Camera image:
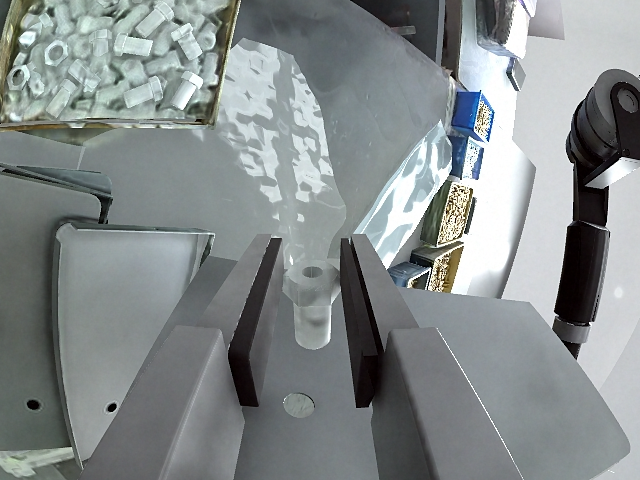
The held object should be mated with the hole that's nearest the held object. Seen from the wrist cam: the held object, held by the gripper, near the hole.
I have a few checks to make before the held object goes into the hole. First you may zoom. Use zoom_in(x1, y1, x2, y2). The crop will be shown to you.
zoom_in(210, 240, 440, 470)
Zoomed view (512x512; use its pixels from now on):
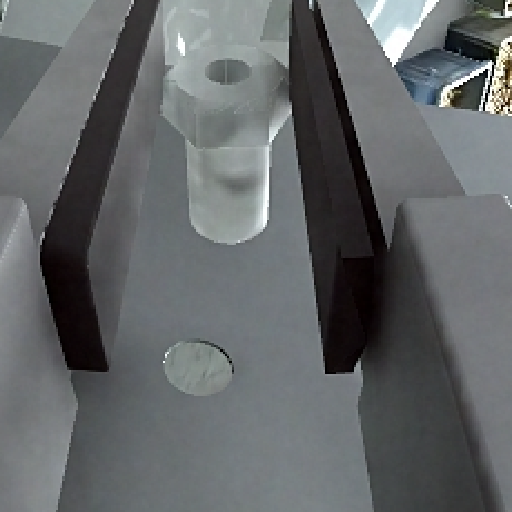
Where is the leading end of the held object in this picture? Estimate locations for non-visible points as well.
(228, 219)
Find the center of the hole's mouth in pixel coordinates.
(198, 367)
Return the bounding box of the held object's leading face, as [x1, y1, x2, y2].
[190, 193, 267, 246]
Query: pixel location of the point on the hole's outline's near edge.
(191, 395)
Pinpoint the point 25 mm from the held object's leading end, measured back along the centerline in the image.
(227, 71)
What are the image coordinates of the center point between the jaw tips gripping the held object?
(225, 39)
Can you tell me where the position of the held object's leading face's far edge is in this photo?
(235, 193)
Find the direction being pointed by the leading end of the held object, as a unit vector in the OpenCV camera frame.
[-0.01, 0.90, 0.44]
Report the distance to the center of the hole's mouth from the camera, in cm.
11.3 cm
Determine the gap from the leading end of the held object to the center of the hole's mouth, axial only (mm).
28 mm
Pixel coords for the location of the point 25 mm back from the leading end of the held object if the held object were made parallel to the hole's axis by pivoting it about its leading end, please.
(264, 73)
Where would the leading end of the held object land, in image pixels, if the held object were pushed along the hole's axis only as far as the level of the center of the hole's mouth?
(200, 330)
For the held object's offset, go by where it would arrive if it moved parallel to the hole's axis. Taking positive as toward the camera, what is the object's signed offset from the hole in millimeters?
-8 mm
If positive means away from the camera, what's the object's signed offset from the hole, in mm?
+8 mm
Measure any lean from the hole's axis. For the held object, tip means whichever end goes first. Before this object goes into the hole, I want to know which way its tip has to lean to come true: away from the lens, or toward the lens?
Toward the lens
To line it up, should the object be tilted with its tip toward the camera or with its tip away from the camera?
Tilt it 2° with its tip toward the camera.
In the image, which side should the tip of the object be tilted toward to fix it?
Left
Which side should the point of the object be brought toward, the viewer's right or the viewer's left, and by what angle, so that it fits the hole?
The viewer's left, 10°
